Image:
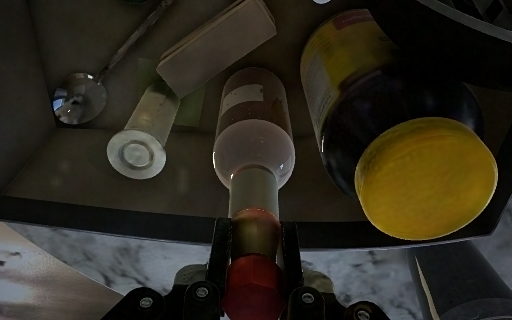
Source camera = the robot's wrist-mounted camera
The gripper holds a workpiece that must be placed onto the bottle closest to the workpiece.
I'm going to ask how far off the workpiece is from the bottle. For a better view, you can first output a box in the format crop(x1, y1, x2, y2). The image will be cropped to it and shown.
crop(200, 220, 300, 320)
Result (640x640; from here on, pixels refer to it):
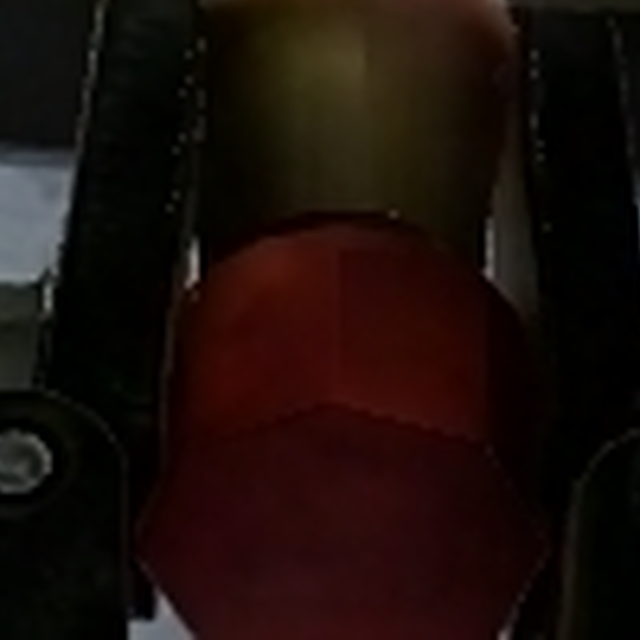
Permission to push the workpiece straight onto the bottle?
No. Tilt the workpiece's tail end 4 deg to the far side, pivoting on its leading end. Then guide it straight on.
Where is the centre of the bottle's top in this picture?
(341, 311)
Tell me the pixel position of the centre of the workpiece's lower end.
(345, 370)
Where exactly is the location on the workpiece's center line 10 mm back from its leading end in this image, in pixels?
(343, 493)
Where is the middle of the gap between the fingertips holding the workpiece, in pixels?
(353, 89)
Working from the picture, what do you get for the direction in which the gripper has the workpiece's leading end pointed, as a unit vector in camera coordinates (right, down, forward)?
[0.01, -0.48, 0.88]
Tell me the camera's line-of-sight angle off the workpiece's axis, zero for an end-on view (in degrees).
45 deg
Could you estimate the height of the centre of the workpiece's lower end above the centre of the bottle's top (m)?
0.0050 m
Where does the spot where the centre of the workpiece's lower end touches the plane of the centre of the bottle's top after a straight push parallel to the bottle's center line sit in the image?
(345, 310)
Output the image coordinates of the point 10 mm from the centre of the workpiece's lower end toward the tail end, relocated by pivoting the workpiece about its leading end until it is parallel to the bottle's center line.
(344, 500)
